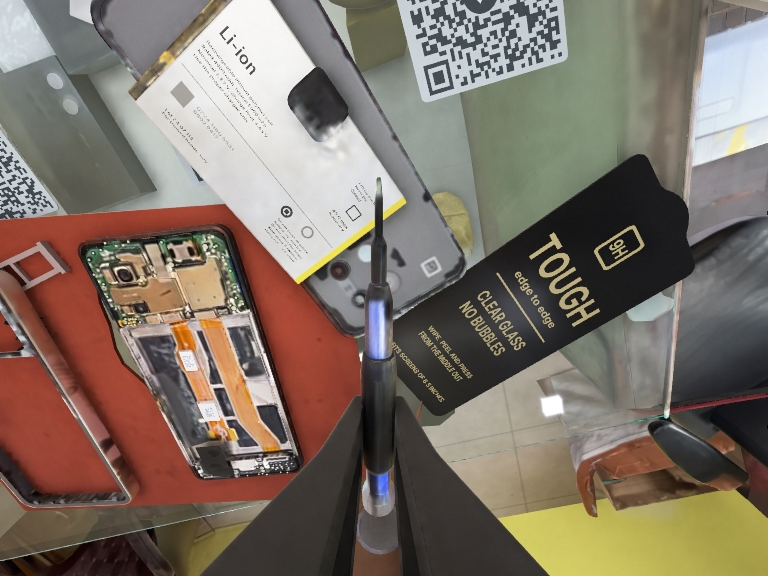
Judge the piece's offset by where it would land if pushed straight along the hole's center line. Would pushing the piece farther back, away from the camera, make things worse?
Yes

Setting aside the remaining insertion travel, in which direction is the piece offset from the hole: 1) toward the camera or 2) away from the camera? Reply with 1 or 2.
2

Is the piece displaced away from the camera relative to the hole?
Yes
